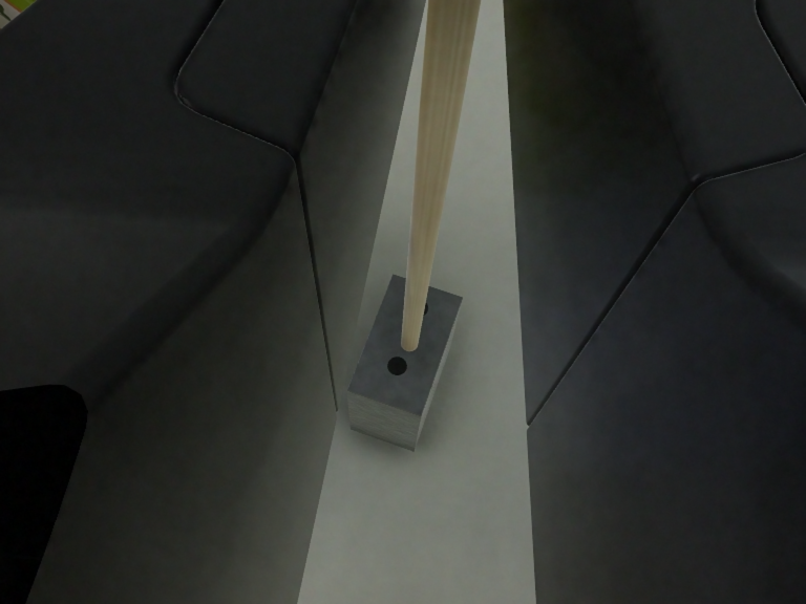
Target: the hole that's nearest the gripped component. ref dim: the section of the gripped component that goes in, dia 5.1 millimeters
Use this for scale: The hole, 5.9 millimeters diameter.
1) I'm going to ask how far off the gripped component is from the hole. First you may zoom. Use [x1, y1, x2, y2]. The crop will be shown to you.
[340, 290, 450, 400]
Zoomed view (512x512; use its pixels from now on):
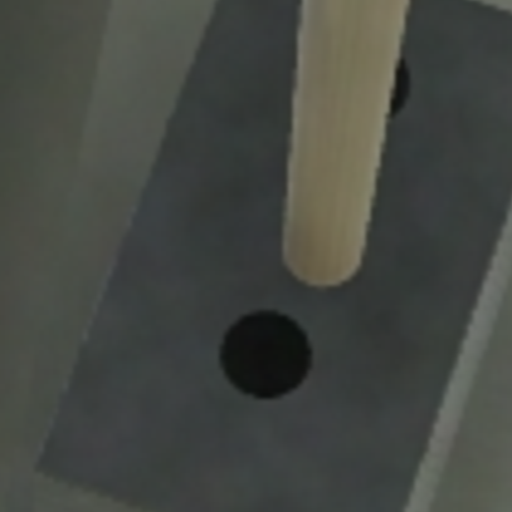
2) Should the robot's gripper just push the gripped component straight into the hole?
No. Swing the gripped component's top 5.9° away from the camera, pivoting on its bottom. Move the gripped component 2.9 mm left and 4.1 mm toward the camera. Then guide it straight in.
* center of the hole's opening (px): [265, 354]
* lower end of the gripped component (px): [322, 250]
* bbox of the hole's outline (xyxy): [219, 310, 311, 398]
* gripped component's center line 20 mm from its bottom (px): [333, 163]
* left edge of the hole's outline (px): [220, 349]
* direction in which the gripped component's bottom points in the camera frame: [-0.03, 0.30, 0.95]
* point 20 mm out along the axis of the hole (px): [275, 245]
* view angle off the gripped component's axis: 14.6°
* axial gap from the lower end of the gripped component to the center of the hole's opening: 9.1 mm
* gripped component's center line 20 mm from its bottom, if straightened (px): [336, 129]
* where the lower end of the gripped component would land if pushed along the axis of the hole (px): [316, 299]
